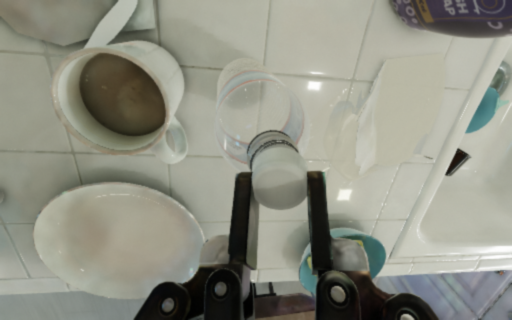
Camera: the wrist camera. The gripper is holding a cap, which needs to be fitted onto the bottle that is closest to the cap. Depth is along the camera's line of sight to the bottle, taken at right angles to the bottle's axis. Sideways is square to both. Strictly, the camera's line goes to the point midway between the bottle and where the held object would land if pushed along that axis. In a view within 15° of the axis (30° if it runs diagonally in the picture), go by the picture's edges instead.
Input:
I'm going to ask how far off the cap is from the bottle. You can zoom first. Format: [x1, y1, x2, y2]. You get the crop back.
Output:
[240, 100, 350, 210]
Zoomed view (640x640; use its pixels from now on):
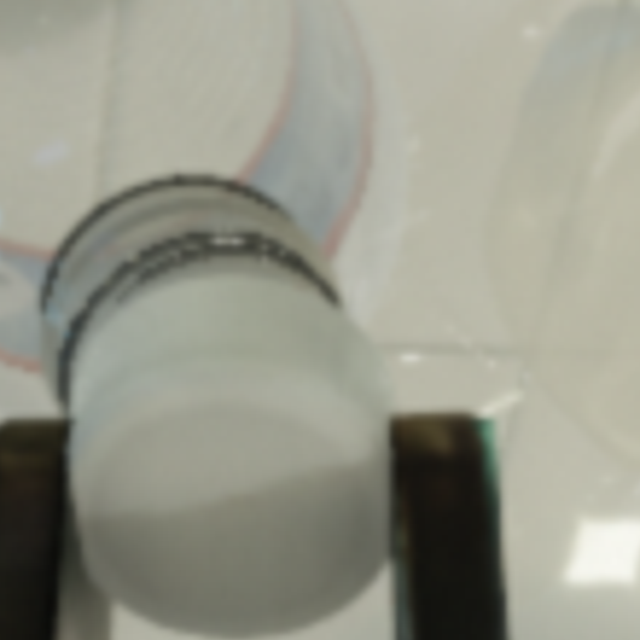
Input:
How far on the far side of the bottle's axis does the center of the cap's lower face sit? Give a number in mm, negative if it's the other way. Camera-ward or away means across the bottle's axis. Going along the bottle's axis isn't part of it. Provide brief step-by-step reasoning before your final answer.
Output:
Leading end at (232, 416), bottle at (217, 399)
Gap along the axis ≈ 5.2 mm
Pushed straight on, it lands at (219, 383)
Its miss has a component of 14.0 px towards the camera
Scale that way ≈ 10.23 px/mm
Offset = 14.0 / 10.23 = 1.4 mm
Final answer: -1.4
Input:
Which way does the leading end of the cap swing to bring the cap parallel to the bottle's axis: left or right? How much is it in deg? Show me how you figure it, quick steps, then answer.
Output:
Leading end at (232, 416)
10 mm back along its center line: (228, 493)
If it were straight, that would be at (260, 485)
The difference has a component of 32.9 px left
At about 13.64 px/mm, that's 32.9 / 13.64 = 2.4 mm
Its back end leans asin(2.4 / 10) = 14° that way, so its leading end points right
Final answer: 14 degrees left
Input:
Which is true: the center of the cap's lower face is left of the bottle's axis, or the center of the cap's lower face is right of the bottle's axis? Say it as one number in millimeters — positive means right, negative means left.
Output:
0.7
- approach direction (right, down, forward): [-0.12, -0.47, 0.87]
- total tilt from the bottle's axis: 14 degrees
